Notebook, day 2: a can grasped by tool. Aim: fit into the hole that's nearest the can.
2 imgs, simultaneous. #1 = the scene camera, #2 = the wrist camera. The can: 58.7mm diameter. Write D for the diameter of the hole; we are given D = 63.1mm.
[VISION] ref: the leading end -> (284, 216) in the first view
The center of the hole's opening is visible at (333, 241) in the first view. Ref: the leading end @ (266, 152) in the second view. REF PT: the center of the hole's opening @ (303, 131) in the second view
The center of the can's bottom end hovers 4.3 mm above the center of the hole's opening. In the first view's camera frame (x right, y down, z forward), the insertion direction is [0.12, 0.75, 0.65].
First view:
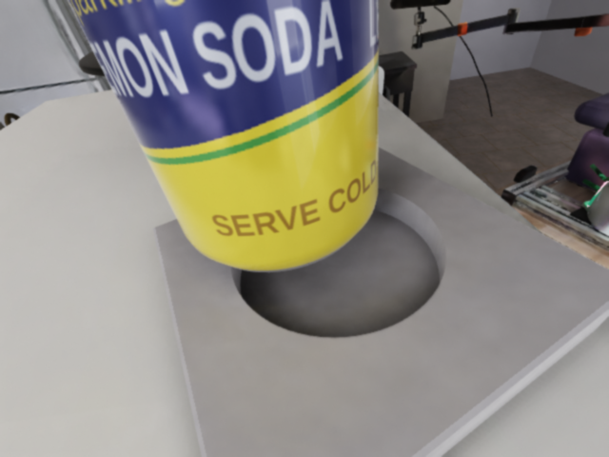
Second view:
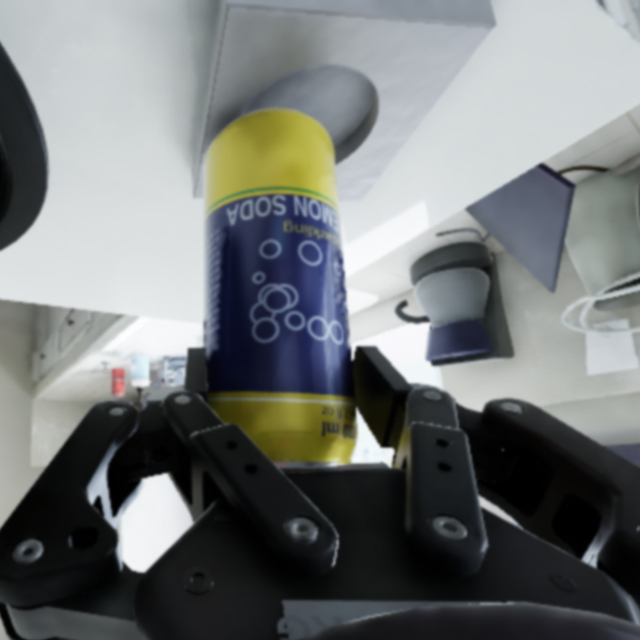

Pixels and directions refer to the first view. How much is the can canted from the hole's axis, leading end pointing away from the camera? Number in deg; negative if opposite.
-3
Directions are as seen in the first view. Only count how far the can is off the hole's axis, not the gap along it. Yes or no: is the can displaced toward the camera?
No
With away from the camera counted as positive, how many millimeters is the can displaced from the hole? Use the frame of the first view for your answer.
10.3 mm
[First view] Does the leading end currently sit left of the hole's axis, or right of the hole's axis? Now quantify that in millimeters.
Left, 14.1 mm
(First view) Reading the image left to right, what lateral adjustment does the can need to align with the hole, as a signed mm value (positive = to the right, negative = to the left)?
+14.1 mm
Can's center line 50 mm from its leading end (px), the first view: (242, 34)
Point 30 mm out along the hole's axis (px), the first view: (325, 150)
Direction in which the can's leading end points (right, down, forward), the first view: [0.15, 0.78, 0.60]
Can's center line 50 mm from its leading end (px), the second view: (270, 249)
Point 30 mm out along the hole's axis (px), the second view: (311, 189)
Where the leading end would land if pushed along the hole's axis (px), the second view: (265, 145)
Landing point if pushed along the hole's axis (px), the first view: (286, 226)
